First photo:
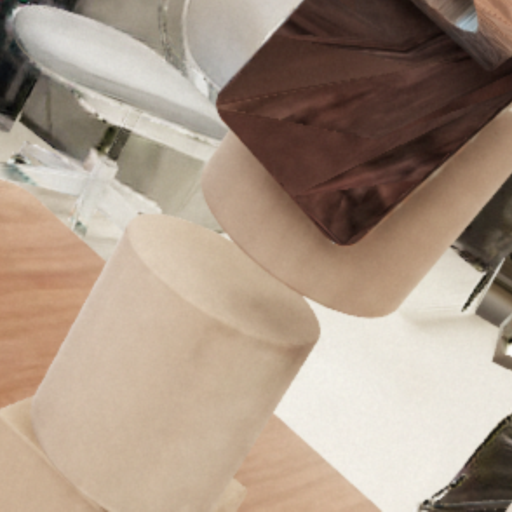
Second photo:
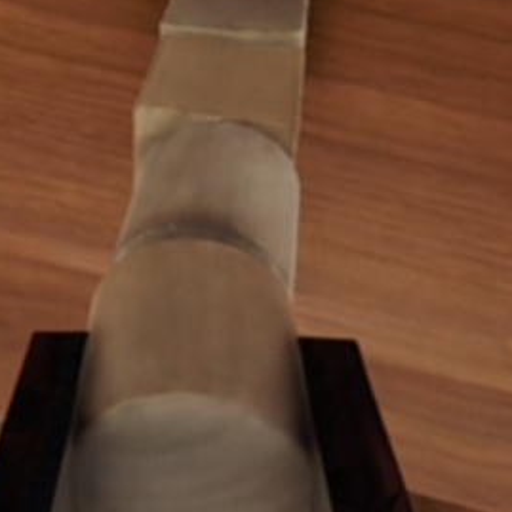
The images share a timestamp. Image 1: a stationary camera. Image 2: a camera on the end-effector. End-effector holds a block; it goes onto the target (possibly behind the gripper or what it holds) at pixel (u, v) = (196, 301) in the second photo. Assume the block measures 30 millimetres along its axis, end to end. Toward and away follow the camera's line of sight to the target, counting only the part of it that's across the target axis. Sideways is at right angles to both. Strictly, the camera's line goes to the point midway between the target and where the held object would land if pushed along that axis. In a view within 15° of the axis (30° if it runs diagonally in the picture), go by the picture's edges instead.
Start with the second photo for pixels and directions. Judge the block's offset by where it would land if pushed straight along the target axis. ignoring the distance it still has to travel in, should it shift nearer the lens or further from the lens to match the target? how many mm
further from the lens, 5.7 mm
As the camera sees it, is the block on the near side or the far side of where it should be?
the near side
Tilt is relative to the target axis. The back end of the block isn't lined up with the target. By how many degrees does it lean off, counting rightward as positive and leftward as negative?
+7°
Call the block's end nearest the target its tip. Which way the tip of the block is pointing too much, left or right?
It points too much to the left.
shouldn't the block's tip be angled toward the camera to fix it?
yes
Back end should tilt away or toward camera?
away
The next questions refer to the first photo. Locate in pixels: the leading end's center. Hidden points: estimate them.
(299, 234)
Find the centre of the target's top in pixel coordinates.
(225, 273)
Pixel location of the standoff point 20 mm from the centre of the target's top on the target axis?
(302, 143)
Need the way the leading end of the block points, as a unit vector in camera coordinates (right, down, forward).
[-0.46, 0.79, 0.41]
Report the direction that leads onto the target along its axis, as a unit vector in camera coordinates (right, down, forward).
[-0.45, 0.86, 0.25]
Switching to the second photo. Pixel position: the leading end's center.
(191, 322)
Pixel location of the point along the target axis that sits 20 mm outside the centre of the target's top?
(175, 405)
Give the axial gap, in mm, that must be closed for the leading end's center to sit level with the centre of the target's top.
10.1 mm
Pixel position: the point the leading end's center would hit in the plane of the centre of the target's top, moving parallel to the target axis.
(201, 274)
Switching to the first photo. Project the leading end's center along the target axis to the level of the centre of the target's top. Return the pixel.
(259, 300)
